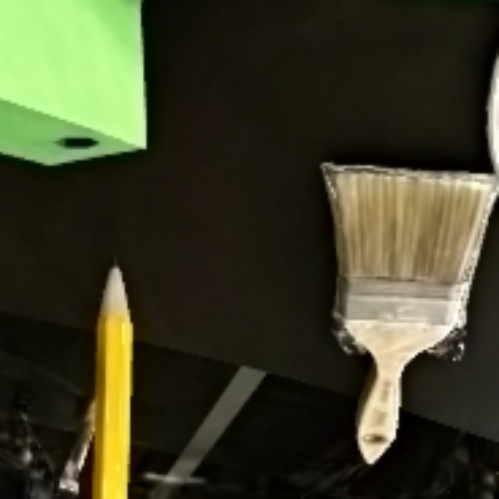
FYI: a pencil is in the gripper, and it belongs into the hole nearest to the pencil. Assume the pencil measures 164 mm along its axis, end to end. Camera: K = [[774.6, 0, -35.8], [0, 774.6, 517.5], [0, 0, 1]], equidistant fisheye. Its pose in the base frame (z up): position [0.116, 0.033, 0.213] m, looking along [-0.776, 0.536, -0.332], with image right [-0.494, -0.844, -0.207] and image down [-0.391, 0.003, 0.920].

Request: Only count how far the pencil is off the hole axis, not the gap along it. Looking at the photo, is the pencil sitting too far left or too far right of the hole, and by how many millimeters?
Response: Too far right, 8 mm

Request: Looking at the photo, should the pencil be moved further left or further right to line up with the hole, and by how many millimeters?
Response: Further left, 8 mm

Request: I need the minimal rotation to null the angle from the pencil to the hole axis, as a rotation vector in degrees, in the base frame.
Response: [-2, -5, 0]

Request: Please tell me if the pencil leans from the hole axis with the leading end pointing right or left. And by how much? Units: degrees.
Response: right, 0.5 degrees

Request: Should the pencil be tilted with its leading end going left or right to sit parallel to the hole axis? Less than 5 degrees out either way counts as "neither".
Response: neither

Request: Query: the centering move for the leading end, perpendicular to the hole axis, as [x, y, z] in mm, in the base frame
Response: [2.8, 7.5, 0.8]

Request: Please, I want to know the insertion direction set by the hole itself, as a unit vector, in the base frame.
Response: [0.55, -0.12, -0.83]

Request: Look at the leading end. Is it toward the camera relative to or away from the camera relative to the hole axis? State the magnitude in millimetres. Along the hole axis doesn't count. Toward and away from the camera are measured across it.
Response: Unclear from this view: somewhere between 7 mm toward and 4 mm away. I'd look again from closer, or from another side.
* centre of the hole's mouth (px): [76, 142]
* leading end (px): [114, 256]
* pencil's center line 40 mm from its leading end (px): [111, 438]
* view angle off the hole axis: 74.6 degrees
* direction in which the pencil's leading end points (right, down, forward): [0.02, -0.99, -0.12]
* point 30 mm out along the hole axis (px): [78, 273]
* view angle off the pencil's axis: 77.6 degrees
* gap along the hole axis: 26 mm
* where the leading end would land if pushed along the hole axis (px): [113, 142]
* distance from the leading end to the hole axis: 8 mm
